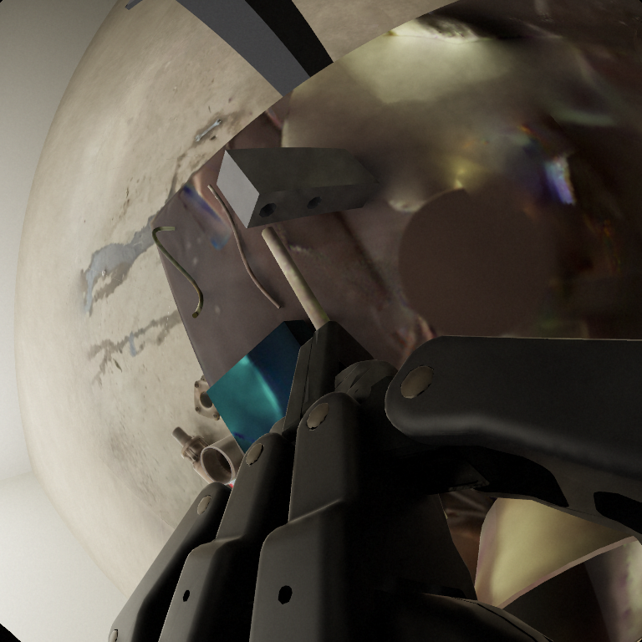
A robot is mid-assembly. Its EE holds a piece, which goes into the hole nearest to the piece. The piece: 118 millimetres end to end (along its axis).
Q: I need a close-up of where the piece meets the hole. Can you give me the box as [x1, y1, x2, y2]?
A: [220, 180, 330, 290]
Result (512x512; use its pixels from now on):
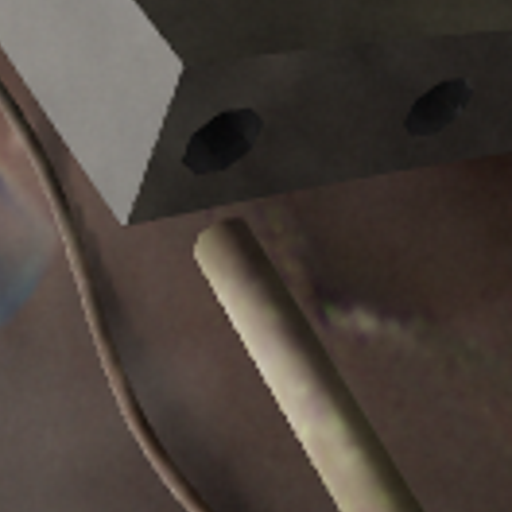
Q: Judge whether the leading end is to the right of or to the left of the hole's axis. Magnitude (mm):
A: left, 5.0 mm
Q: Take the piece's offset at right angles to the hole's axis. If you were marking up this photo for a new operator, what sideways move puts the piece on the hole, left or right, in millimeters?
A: Right, 5.0 mm
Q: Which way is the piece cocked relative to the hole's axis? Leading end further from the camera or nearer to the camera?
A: further
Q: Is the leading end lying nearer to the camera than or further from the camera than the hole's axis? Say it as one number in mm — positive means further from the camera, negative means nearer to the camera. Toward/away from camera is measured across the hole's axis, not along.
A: 4.5
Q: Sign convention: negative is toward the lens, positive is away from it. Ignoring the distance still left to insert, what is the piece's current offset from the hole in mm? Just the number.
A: 4.5
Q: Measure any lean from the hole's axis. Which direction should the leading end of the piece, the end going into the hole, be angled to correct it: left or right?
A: left
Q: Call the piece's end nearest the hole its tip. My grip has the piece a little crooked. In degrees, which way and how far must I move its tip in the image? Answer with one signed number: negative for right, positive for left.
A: 3.4°
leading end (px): (223, 241)
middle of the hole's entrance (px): (223, 141)
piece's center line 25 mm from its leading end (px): (349, 454)
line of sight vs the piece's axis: 48.7 degrees
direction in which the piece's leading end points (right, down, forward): [-0.47, -0.80, 0.38]
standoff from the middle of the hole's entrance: 5.4 mm
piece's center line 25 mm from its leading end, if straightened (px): (381, 463)
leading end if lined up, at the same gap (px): (255, 184)
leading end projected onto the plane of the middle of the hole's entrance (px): (192, 199)
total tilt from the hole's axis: 10.9 degrees
